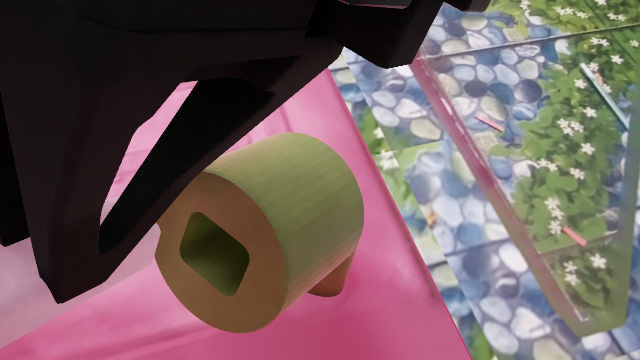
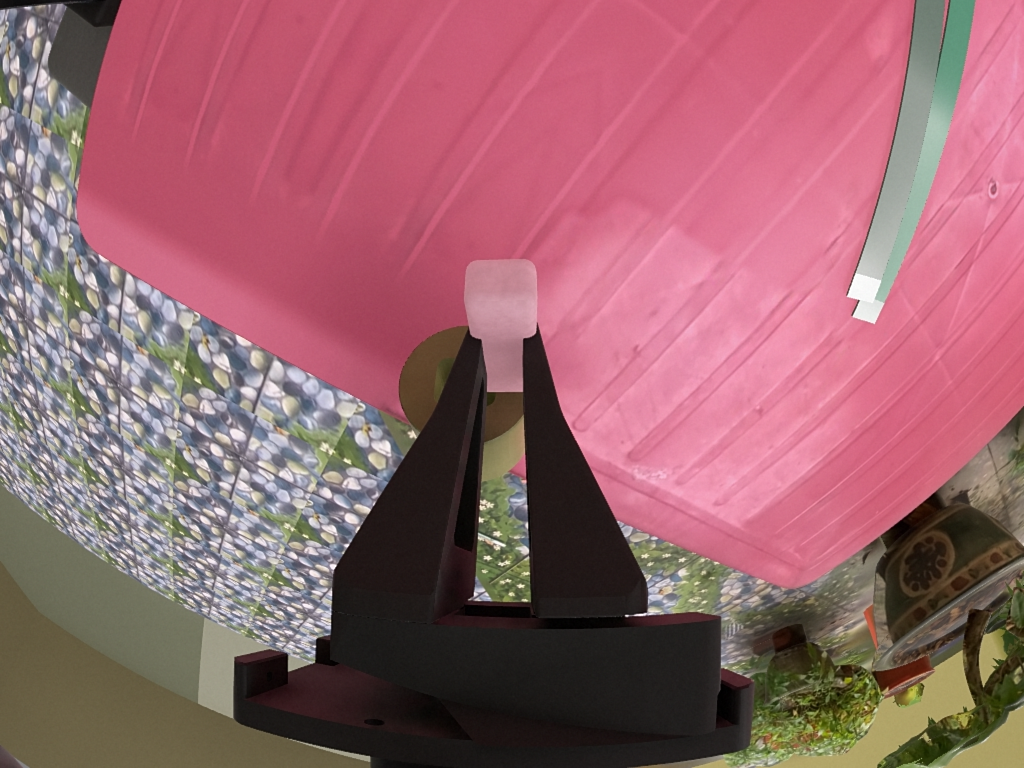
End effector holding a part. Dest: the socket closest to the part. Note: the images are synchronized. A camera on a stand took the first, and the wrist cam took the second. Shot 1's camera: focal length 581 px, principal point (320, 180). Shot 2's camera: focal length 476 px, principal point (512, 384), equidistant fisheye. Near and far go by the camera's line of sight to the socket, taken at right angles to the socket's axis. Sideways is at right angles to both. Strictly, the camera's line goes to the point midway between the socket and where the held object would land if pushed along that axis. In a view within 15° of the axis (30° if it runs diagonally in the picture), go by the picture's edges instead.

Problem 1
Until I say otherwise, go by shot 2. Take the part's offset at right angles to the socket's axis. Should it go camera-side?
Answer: No.
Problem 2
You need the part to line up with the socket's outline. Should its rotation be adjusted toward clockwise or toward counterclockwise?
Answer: It should be adjusted toward clockwise.
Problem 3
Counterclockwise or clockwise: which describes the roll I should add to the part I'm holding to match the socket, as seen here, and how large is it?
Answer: Clockwise, 2.4°.
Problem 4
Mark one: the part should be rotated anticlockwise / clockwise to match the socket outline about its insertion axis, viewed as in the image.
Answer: clockwise
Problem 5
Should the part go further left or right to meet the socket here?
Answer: left
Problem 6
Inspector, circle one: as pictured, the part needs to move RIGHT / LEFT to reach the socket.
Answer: Left
